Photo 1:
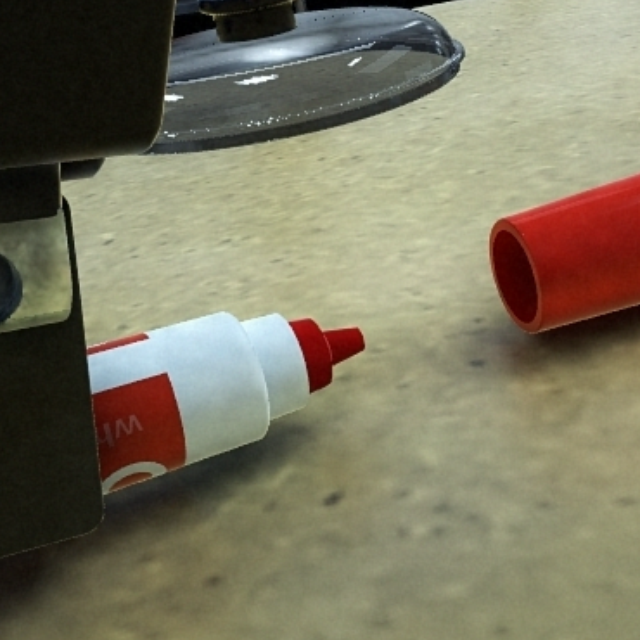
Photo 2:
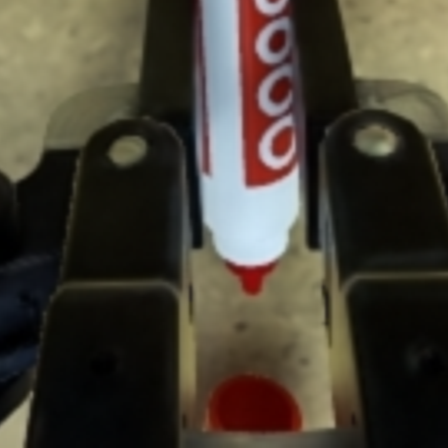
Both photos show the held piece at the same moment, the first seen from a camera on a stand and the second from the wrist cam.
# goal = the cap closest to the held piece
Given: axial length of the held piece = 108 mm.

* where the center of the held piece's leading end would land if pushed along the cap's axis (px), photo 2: (237,407)
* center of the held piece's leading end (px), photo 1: (359,339)
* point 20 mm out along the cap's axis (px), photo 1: (379,317)
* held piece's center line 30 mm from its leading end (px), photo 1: (132,409)
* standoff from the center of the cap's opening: 24 mm
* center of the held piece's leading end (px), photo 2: (252,287)
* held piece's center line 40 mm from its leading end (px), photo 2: (244,78)
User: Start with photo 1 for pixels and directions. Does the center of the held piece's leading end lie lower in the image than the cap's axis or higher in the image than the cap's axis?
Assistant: lower
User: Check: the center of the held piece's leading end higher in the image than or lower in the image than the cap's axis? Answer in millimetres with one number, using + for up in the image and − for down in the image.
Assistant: -2
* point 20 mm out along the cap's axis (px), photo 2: (268,313)
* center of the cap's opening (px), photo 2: (255,412)
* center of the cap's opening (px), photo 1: (514,276)
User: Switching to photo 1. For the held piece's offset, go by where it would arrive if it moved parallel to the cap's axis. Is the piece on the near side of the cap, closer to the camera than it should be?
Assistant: Yes
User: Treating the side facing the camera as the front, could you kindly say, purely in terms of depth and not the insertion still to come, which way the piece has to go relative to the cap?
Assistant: Toward the back
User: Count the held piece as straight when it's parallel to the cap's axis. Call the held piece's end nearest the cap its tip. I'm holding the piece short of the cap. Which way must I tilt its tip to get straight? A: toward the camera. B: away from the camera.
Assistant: A
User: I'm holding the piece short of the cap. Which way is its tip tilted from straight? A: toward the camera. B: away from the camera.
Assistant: B
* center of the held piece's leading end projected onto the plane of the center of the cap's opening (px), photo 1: (525,288)
